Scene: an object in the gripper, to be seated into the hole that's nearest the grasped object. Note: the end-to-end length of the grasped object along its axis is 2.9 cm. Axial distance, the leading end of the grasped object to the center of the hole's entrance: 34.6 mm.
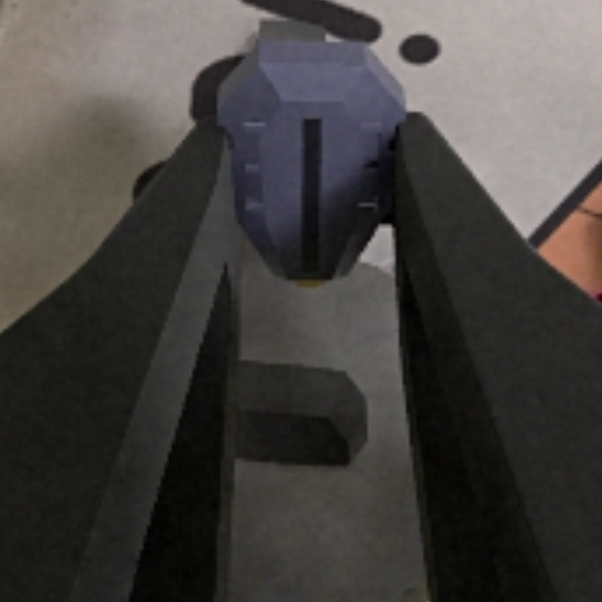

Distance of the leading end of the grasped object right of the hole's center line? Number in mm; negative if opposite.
-1.2
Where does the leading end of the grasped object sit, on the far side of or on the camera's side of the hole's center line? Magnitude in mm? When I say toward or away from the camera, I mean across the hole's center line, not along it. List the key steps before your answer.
Leading end at (309,272), hole at (283,412)
Gap along the axis ≈ 34.6 mm
Pushed straight in, it lands at (270,423)
Its miss has a component of 13.5 px towards the camera
Scale that way ≈ 6.44 px/mm
Offset = 13.5 / 6.44 = 2.1 mm
Final answer: Camera's side, 2.1 mm
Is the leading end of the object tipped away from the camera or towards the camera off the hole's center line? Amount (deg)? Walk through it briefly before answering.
Leading end at (309,272)
20 mm back along its center line: (311,125)
If it were straight, that would be at (341,150)
The difference has a component of 19.3 px away from the camera
At about 7.44 px/mm, that's 19.3 / 7.44 = 2.6 mm
Its rear end leans asin(2.6 / 20) = 7° that way, so its leading end points towards the camera
Final answer: Towards, 7 degrees
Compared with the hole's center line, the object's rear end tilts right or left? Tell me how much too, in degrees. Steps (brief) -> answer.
Leading end at (309,272)
20 mm back along its center line: (311,125)
If it were straight, that would be at (341,150)
The difference has a component of 35.8 px left
At about 10.37 px/mm, that's 35.8 / 10.37 = 3.5 mm
Its rear end leans asin(3.5 / 20) = 10° that way, so its leading end points right
Final answer: Left, 10 degrees
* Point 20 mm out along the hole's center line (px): (305,332)
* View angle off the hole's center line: 30 degrees
